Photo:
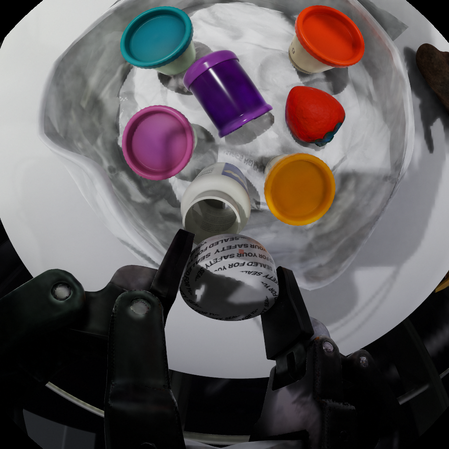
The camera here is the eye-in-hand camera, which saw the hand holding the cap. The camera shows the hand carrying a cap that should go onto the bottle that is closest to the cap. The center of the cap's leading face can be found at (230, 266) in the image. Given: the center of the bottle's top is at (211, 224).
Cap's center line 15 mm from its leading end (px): (229, 292)
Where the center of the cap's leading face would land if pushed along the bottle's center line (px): (231, 237)
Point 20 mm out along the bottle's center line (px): (206, 243)
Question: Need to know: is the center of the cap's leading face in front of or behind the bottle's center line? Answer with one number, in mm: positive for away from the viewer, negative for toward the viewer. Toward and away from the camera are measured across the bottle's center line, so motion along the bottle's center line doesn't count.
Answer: 6.2
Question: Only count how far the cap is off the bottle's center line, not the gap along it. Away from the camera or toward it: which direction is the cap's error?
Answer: Away from the camera.
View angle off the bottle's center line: 27°
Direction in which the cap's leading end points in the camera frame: [0.06, -0.52, 0.85]
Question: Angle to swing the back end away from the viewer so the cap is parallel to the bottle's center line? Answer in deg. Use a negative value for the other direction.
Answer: -5
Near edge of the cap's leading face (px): (237, 233)
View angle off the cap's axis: 44°
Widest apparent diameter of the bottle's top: 59 px
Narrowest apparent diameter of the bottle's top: 52 px
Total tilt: 5°
